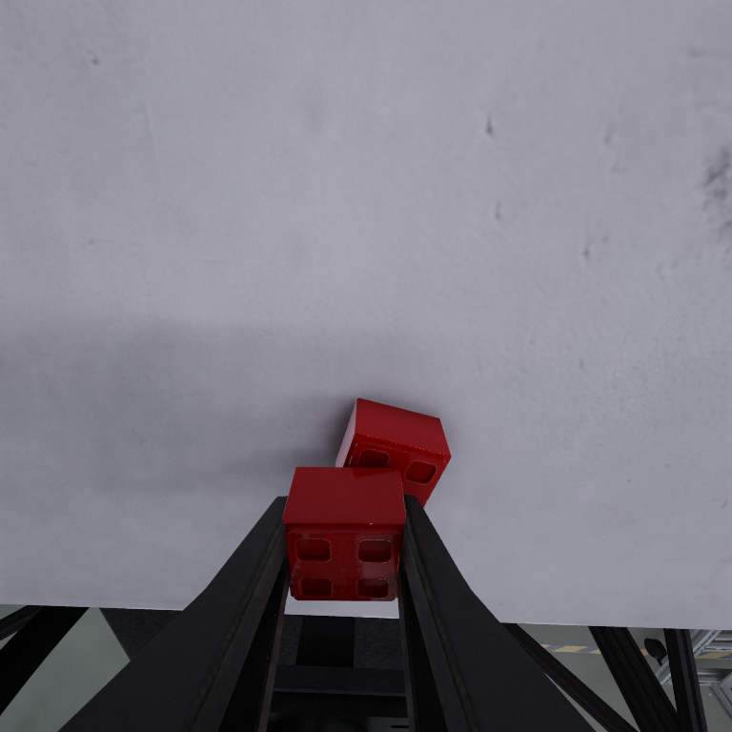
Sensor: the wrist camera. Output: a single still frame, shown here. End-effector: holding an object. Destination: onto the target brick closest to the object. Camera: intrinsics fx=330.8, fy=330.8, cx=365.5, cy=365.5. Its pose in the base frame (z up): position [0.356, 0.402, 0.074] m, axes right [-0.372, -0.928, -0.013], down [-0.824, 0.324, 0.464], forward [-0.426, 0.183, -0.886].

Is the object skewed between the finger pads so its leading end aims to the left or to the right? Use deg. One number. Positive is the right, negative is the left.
1
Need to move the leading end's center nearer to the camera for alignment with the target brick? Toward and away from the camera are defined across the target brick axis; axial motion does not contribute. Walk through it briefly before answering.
Leading end at (348, 504), target brick at (388, 484)
Gap along the axis ≈ 3.1 mm
Pushed straight on, it lands at (348, 496)
Its miss has a component of 11.9 px further from the camera
Scale that way ≈ 2.22 px/mm
Offset = 11.9 / 2.22 = 5.4 mm
Final answer: Yes
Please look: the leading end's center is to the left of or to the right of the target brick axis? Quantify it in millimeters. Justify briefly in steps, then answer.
Leading end at (348, 504), target brick at (388, 484)
Gap along the axis ≈ 3.1 mm
Pushed straight on, it lands at (348, 496)
Its miss has a component of 40.2 px to the left
Scale that way ≈ 3.12 px/mm
Offset = 40.2 / 3.12 = 12.9 mm
Final answer: Left, 12.9 mm
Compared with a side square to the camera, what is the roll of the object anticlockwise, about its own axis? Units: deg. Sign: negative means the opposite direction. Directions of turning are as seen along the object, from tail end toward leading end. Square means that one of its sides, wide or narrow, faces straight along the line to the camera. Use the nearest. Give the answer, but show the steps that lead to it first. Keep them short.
Across its leading end, its midline runs from (298, 503) to (396, 504)
Square to the camera, that would run from (298, 502) to (396, 506)
So it's rolled about 3° anticlockwise
Final answer: 3
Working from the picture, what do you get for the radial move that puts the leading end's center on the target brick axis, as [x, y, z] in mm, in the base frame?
[0.2, -13.9, 0.0]
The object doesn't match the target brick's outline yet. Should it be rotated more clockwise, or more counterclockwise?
It should be rotated more clockwise.
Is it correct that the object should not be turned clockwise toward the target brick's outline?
No
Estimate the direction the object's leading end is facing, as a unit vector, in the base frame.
[-0.01, 0.02, -1.00]
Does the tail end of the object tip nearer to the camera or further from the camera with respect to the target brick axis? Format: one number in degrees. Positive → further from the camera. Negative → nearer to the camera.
-1
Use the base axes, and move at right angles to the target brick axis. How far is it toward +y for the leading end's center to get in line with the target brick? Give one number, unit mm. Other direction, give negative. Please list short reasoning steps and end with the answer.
Move to the right ≈ 12.9 mm, along [-0.37, -0.93, 0.00]
Move further from the camera ≈ -5.4 mm, along [-0.93, 0.37, 0.00]
y: 12.9 × -0.93 + -5.4 × 0.37 = -14.0 mm
Final answer: -14.0
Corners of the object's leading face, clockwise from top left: (295, 466), (400, 467), (394, 537), (302, 536)
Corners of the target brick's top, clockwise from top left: (357, 440), (448, 462), (415, 522), (334, 505)
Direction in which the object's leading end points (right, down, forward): [0.00, -0.44, 0.90]
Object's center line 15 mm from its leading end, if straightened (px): (344, 549)
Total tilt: 2 deg
